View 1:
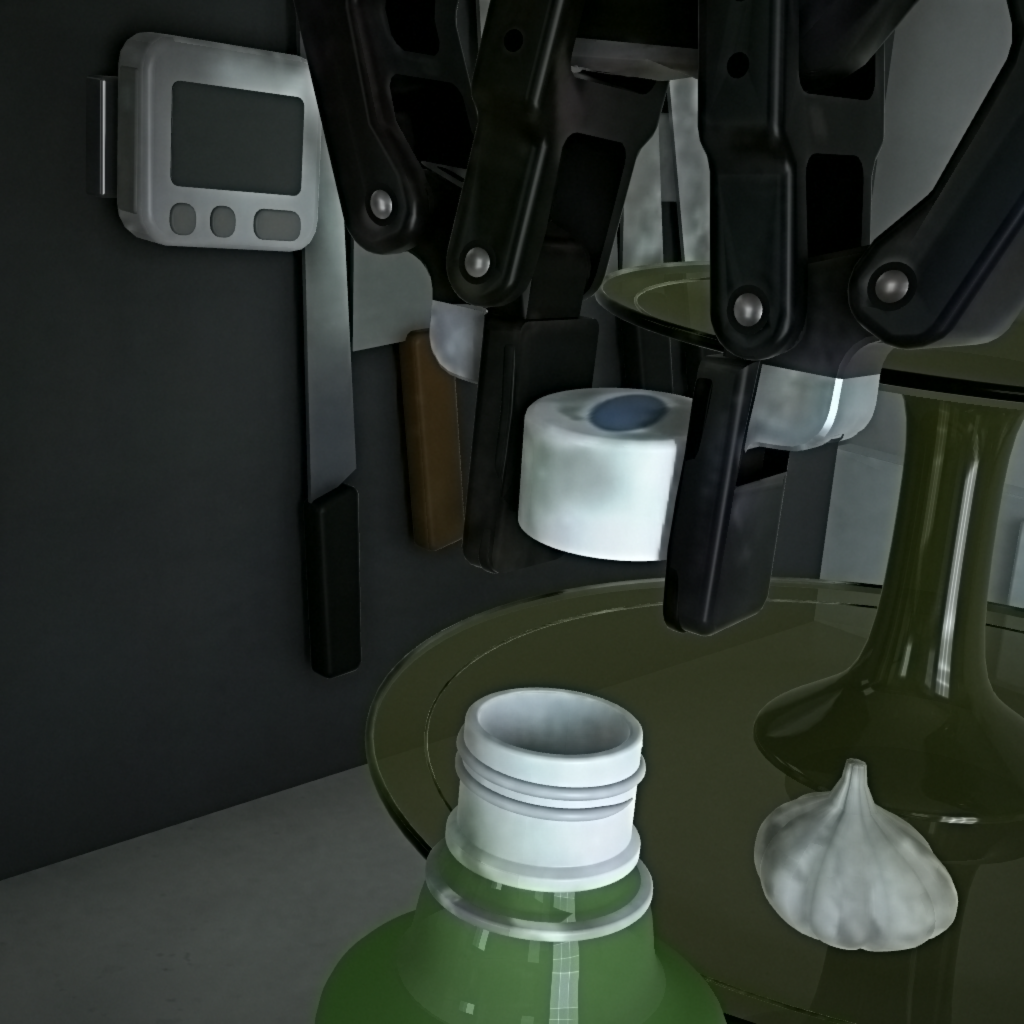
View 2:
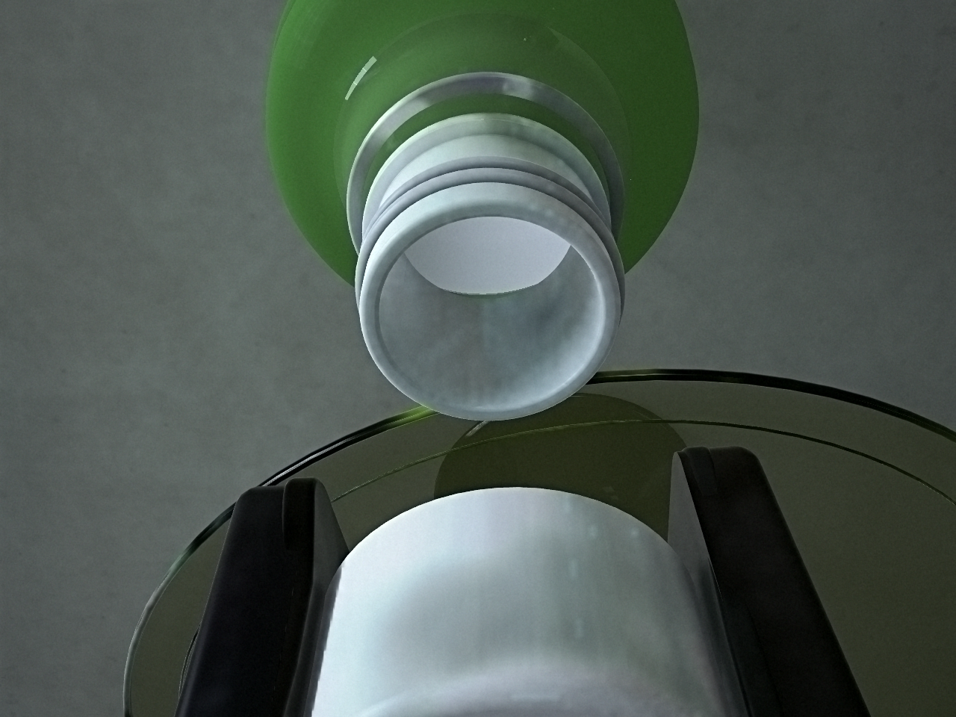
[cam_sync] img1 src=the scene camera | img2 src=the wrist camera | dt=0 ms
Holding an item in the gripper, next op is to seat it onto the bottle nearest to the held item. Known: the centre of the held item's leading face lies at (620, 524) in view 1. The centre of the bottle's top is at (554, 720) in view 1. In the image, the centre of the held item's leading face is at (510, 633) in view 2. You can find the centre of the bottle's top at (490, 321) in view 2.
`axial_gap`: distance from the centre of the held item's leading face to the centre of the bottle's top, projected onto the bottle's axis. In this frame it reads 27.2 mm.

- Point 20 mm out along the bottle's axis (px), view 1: (566, 589)
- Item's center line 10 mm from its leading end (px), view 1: (625, 459)
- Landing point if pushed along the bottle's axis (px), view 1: (603, 697)

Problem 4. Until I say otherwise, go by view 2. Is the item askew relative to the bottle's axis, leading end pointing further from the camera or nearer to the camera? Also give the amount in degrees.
Further, 3.9°

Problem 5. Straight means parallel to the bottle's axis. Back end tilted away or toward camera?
toward

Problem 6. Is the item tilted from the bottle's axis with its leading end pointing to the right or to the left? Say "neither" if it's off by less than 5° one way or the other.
neither

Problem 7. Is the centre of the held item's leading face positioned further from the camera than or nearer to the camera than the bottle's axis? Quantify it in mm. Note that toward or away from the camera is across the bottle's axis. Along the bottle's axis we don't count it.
Further, 12.4 mm

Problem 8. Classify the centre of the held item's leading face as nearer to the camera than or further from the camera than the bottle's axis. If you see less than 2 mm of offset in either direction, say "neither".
Further
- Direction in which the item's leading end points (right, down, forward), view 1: [-0.04, 0.94, 0.33]
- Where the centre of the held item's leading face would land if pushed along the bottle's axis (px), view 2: (497, 420)
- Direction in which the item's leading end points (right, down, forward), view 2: [-0.01, -0.51, 0.86]
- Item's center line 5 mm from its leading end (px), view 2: (512, 685)
